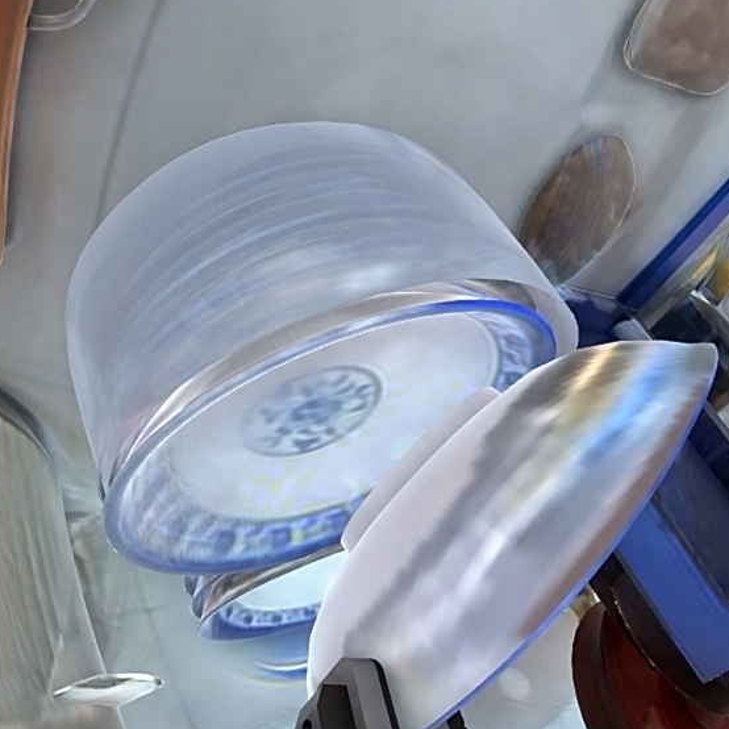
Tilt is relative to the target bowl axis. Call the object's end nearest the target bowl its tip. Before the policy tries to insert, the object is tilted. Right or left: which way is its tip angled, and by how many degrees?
Left, 18 degrees
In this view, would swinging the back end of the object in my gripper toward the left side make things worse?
No
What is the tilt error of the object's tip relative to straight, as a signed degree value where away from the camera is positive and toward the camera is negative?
-7°
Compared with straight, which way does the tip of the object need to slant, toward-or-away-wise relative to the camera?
Away from the camera
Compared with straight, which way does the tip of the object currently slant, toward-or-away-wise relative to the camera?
Toward the camera
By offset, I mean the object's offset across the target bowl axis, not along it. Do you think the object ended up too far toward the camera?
Yes
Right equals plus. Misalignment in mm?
22.3 mm
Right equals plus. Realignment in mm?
-22.3 mm
